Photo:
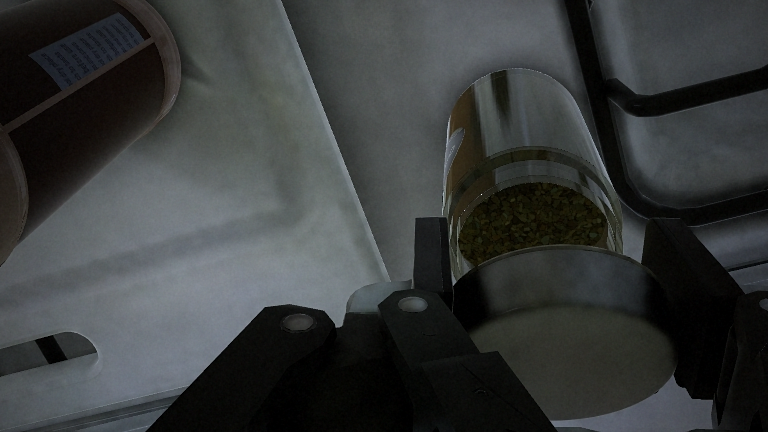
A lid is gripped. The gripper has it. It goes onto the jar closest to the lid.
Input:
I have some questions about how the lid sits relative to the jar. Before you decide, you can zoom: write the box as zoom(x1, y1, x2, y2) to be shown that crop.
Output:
zoom(330, 2, 760, 432)
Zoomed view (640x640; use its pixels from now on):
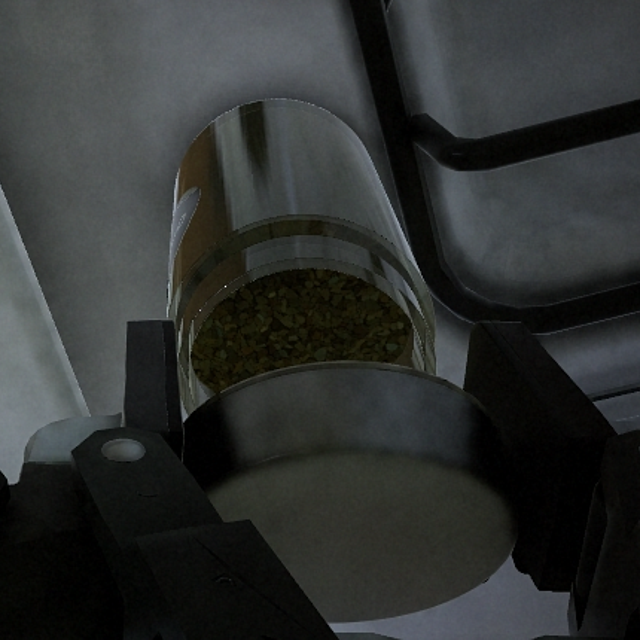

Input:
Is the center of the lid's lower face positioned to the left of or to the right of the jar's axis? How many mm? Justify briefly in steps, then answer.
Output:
Leading end at (331, 462), jar at (304, 375)
Gap along the axis ≈ 22.6 mm
Pushed straight on, it lands at (317, 383)
Its miss has a component of 10.9 px right
Scale that way ≈ 6.44 px/mm
Offset = 10.9 / 6.44 = 1.7 mm
Answer: right, 1.7 mm

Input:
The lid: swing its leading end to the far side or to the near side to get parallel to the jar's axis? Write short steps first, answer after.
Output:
Leading end at (331, 462)
10 mm back along its center line: (338, 524)
If it were straight, that would be at (338, 503)
The difference has a component of 23.6 px to the far side
At about 6.2 px/mm, that's 23.6 / 6.2 = 3.8 mm
Its rear end leans asin(3.8 / 10) = 22° that way, so its leading end points to the near side
Answer: far side

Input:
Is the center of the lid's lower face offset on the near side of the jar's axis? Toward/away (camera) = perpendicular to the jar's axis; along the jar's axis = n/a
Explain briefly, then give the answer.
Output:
Leading end at (331, 462), jar at (304, 375)
Gap along the axis ≈ 22.6 mm
Pushed straight on, it lands at (317, 383)
Its miss has a component of 9.3 px to the far side
Scale that way ≈ 5.53 px/mm
Offset = 9.3 / 5.53 = 1.7 mm
Answer: no
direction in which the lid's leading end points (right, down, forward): [0.05, -0.75, 0.66]
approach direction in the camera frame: [0.10, -0.44, 0.89]
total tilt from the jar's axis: 23°
